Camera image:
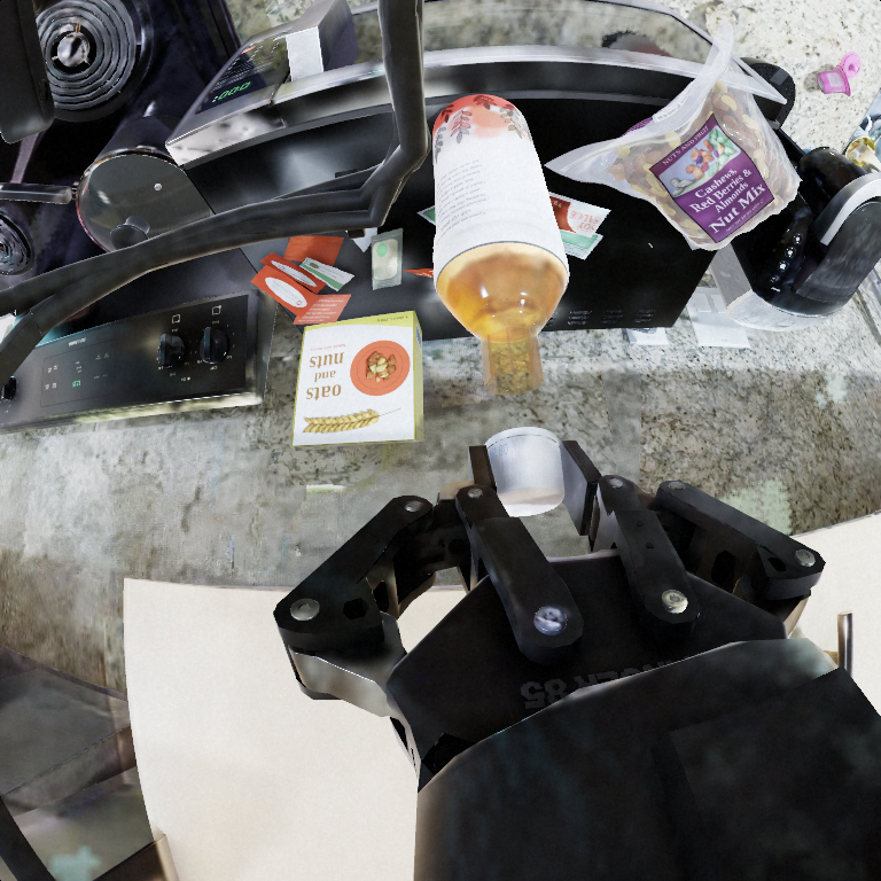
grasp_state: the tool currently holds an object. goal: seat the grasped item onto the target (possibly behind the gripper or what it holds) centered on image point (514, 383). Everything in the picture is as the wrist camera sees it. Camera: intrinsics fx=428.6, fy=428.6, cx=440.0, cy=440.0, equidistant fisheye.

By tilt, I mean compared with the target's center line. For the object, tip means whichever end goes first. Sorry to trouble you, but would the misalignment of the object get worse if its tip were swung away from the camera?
Yes

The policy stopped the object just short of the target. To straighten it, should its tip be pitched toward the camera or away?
Its tip should be pitched toward the camera.
